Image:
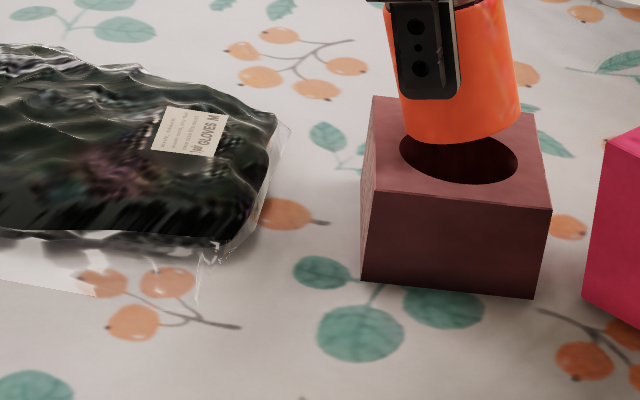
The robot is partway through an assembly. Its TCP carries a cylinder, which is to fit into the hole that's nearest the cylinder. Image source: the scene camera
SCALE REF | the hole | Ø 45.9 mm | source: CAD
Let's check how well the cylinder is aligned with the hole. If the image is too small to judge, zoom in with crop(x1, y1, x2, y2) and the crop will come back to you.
crop(330, 10, 560, 240)
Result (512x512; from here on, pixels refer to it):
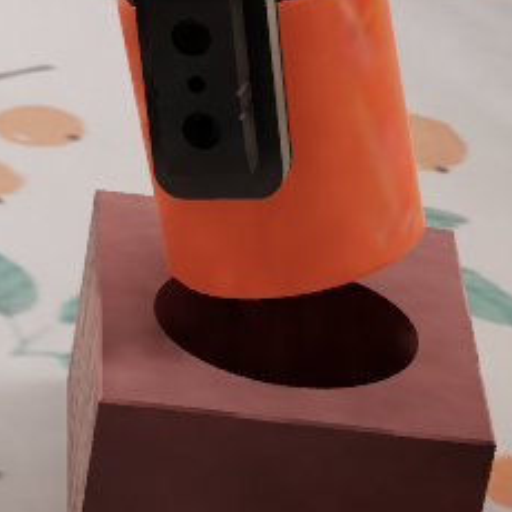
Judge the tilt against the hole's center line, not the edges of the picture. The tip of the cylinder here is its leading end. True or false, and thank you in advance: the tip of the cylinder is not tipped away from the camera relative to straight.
True
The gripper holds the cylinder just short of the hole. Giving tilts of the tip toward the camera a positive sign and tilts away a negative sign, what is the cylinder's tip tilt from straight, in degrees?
+3.4°
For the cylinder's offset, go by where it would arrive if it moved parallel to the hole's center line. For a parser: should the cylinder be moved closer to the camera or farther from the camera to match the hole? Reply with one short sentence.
It should be moved closer to the camera.
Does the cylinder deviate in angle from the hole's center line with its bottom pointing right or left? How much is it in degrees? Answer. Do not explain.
right, 18.8 degrees
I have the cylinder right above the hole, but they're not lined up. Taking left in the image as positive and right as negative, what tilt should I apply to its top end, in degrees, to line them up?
-18.8°
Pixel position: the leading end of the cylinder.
[297, 248]
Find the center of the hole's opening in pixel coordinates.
[286, 322]
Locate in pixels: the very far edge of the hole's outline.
[296, 263]
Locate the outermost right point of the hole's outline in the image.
[418, 346]
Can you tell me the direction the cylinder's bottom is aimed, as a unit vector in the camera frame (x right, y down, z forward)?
[0.20, 0.90, 0.40]
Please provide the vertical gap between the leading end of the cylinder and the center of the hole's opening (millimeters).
9 mm
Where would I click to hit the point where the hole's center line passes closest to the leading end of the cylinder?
[294, 276]
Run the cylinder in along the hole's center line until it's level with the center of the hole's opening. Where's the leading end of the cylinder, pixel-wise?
[288, 294]
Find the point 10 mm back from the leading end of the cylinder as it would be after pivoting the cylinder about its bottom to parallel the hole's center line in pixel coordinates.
[306, 196]
